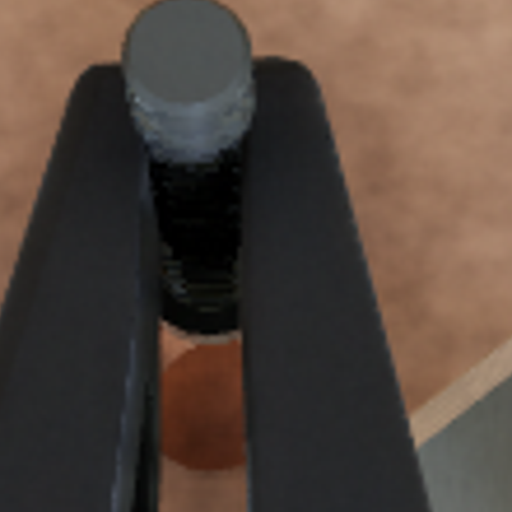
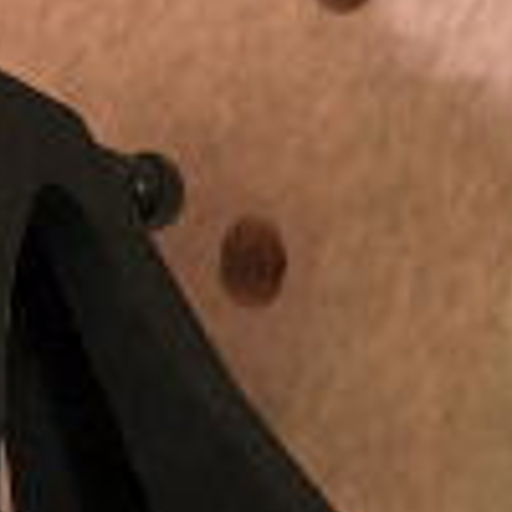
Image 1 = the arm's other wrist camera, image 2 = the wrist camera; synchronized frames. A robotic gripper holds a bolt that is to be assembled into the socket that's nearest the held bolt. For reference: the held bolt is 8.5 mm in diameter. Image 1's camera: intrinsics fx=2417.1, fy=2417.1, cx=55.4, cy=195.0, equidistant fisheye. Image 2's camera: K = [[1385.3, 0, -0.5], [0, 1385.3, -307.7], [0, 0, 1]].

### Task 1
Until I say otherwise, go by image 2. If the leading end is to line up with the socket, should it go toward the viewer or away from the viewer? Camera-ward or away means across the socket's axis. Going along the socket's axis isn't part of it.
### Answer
Toward
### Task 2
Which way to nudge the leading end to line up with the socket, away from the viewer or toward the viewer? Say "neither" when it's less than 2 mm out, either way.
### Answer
Toward
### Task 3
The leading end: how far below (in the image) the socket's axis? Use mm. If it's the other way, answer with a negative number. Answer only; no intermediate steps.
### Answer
-4.8
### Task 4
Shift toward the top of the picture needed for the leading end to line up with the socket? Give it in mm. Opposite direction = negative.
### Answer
-4.8
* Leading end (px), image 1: [210, 281]
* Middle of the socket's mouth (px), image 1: [211, 391]
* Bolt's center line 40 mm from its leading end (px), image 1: [187, 58]
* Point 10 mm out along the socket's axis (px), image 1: [199, 374]
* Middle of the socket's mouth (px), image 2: [251, 262]
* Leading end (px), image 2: [165, 198]
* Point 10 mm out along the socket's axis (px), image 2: [189, 249]
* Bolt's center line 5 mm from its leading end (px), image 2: [133, 186]
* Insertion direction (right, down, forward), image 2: [0.79, 0.35, 0.51]
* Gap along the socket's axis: 12.2 mm
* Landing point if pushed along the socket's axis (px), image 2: [240, 215]
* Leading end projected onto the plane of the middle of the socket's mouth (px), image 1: [224, 309]
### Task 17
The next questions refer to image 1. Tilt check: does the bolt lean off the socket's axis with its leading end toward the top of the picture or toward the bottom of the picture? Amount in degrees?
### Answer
Down, 5.9°
